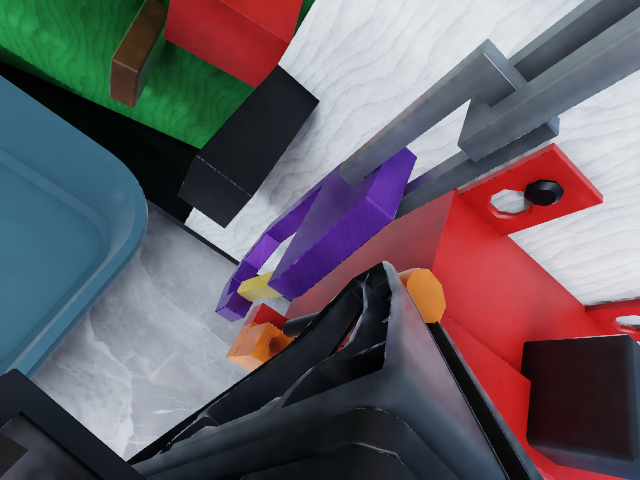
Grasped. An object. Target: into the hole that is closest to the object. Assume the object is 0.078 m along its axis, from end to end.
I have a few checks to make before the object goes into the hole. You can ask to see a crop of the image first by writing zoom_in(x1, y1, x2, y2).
zoom_in(230, 300, 330, 400)
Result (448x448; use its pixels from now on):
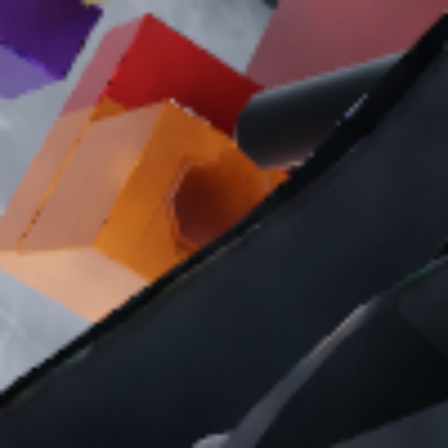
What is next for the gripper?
Swing the object's tail end 4.4° towards the camera, pivoting on its leading end. Move the object 5.9 mm down in the image. Then guide it straight in.
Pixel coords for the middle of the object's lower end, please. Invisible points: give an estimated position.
(249, 136)
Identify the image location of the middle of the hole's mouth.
(219, 204)
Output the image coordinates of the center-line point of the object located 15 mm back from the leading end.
(331, 115)
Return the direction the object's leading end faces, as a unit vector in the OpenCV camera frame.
[-0.57, 0.31, 0.76]
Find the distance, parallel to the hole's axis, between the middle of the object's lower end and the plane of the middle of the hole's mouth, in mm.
10.1 mm
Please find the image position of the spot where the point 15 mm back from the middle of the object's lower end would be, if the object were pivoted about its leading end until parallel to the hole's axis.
(320, 118)
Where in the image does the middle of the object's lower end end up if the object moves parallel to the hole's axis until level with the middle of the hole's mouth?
(207, 146)
